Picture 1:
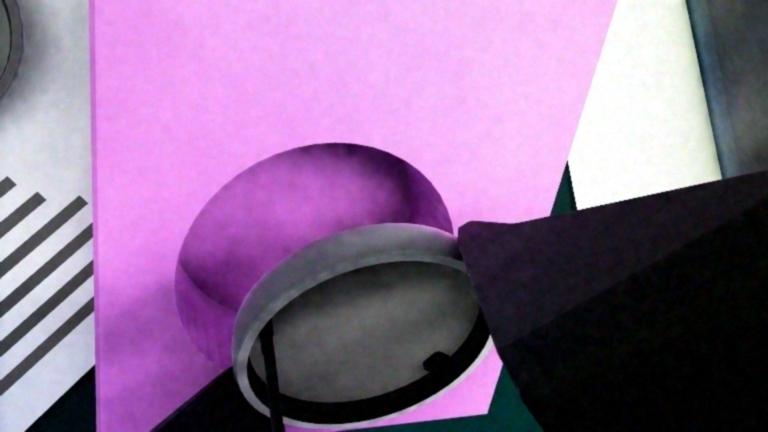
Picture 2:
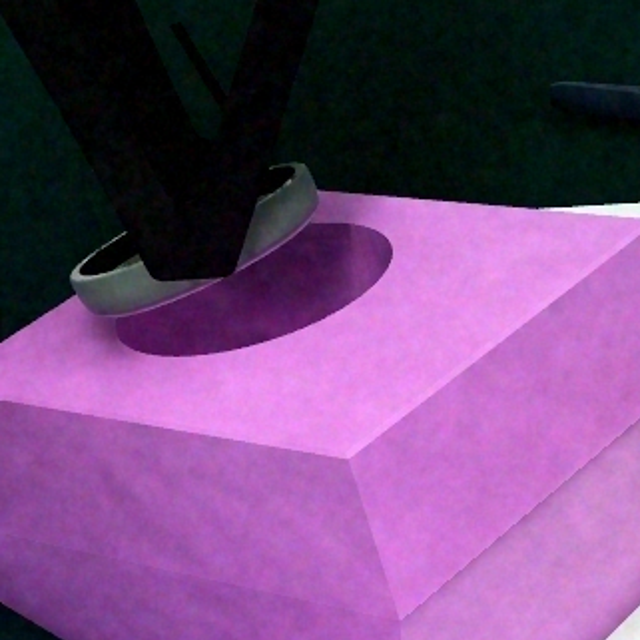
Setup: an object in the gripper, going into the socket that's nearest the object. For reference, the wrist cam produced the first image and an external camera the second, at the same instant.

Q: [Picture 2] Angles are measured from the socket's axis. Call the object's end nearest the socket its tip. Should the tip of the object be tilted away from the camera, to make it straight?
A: Yes
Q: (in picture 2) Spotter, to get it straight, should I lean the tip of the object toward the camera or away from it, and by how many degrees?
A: Away from the camera, 11°
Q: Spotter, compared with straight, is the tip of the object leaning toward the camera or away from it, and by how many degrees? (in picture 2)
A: Toward the camera, 11°
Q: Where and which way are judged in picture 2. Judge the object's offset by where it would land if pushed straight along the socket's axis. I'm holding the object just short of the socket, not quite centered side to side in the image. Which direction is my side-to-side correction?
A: Rightward.
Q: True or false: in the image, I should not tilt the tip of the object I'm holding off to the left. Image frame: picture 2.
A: False
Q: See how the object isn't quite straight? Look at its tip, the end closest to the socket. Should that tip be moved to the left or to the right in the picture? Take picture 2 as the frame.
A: Left
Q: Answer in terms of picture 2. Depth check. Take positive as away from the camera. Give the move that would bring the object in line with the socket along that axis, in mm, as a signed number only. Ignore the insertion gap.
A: +1.2
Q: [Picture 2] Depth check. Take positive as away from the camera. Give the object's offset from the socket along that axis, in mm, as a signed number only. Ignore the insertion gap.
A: -1.2
